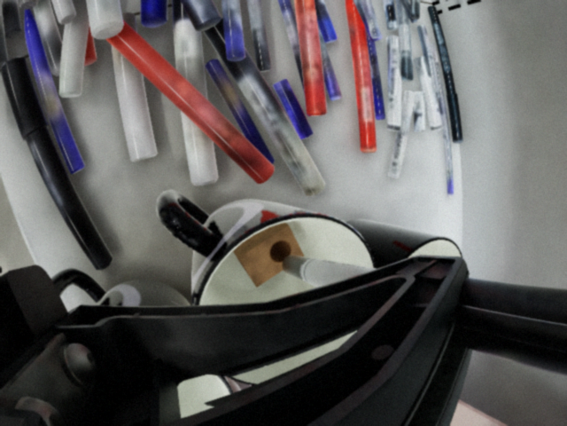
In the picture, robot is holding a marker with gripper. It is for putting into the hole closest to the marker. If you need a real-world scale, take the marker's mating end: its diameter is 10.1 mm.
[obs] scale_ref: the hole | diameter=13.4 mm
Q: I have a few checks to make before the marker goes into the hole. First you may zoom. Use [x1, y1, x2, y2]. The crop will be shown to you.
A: [220, 190, 340, 310]
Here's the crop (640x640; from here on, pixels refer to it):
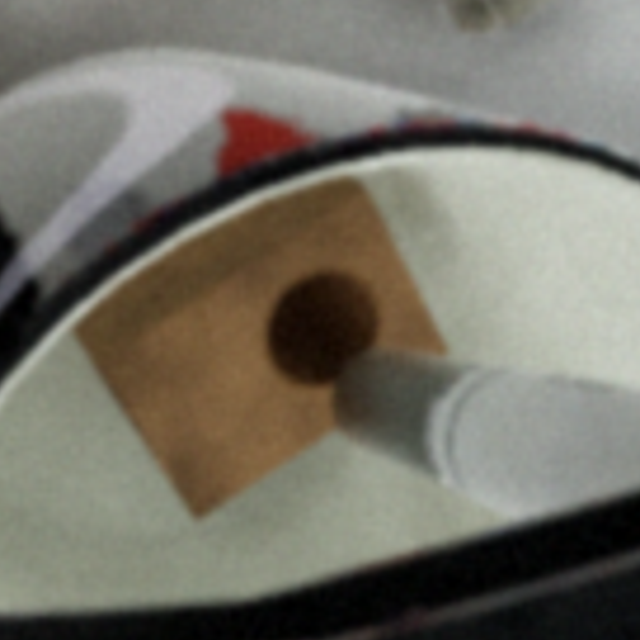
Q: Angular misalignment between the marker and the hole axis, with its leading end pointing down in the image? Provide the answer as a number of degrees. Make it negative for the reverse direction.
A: 17
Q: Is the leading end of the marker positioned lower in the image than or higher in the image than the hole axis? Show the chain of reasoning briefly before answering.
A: Leading end at [380, 399], hole at [323, 329]
Gap along the axis ≈ 28.9 mm
Pushed straight in, it lands at [275, 300]
Its miss has a component of 35.8 px up in the image
Scale that way ≈ 8.36 px/mm
Offset = 35.8 / 8.36 = 4.3 mm
Answer: higher
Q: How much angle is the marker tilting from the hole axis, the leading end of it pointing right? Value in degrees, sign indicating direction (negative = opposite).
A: 5
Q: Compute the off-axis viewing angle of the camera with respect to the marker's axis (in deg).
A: 19
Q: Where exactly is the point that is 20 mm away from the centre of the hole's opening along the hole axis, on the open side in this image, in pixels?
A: [396, 395]
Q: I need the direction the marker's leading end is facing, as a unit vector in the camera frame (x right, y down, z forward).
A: [-0.29, 0.07, 0.96]
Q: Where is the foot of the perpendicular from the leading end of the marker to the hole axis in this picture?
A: [434, 429]
